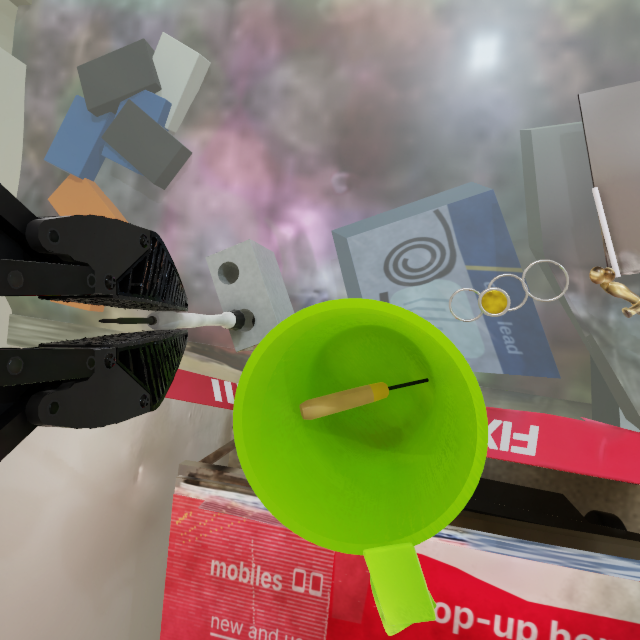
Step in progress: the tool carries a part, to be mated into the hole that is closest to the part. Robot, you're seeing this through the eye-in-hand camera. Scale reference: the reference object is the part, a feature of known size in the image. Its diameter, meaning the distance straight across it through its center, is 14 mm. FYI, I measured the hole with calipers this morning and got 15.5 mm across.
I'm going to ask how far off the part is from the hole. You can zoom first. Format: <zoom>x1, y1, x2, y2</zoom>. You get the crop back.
<zoom>180, 270, 280, 370</zoom>
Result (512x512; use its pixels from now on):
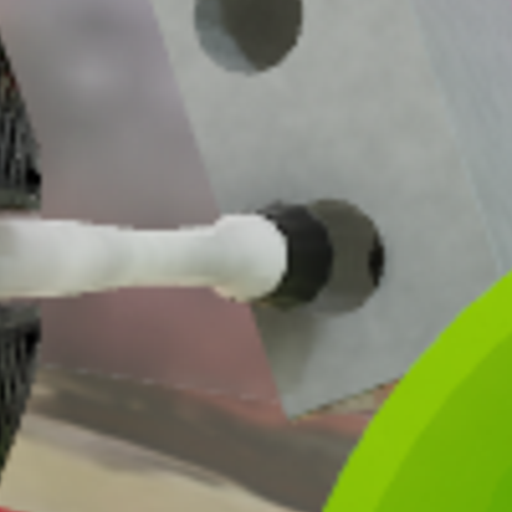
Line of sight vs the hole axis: 22 deg
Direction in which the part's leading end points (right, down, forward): [0.18, 0.00, 0.98]
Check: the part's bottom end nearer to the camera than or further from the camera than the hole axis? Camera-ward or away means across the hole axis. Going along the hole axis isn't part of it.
Further
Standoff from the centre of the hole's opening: 3 mm
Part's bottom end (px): (285, 256)
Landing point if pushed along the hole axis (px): (295, 256)
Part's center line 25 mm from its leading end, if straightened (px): (201, 253)
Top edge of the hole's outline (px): (330, 198)
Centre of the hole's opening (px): (327, 258)
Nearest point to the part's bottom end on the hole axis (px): (318, 258)
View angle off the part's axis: 22 deg
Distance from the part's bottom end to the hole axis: 4 mm
